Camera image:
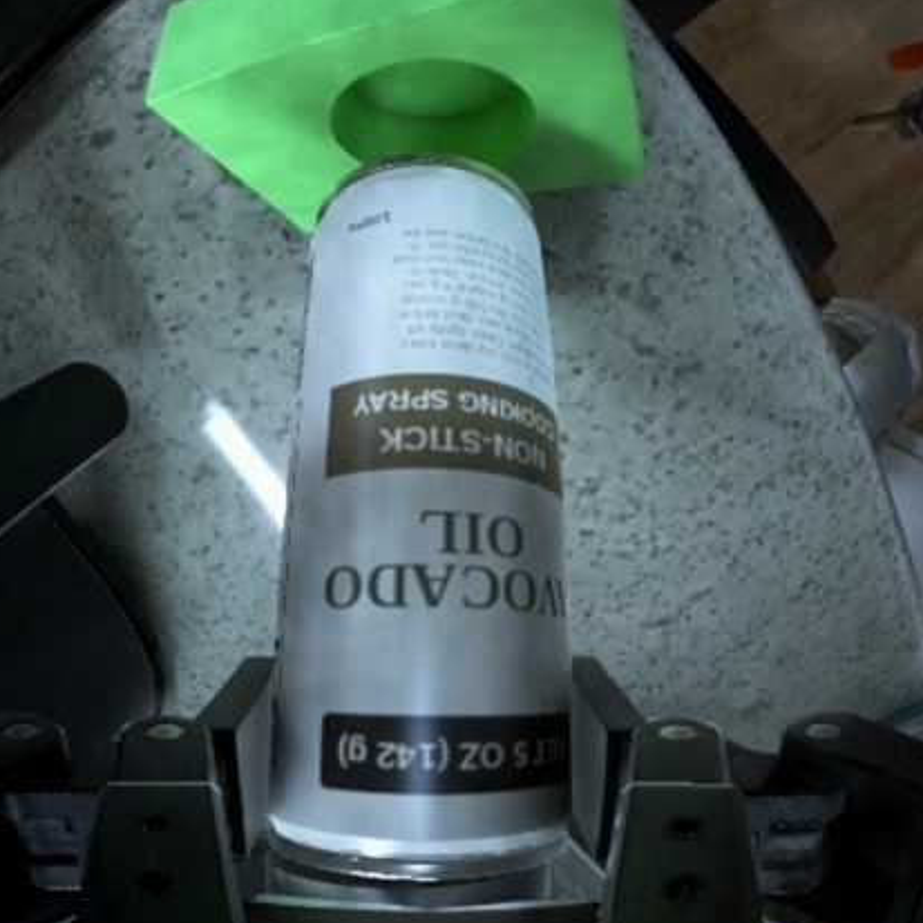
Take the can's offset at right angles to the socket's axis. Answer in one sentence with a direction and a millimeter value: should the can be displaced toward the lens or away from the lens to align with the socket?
It should be displaced 2.6 mm away from the lens.

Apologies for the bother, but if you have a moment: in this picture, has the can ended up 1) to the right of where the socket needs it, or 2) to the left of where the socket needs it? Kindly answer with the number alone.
2

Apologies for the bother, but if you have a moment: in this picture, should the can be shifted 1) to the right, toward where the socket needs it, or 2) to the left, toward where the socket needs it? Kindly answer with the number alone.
1

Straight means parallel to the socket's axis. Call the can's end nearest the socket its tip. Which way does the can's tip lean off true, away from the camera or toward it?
Away

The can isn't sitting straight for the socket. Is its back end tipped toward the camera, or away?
Toward
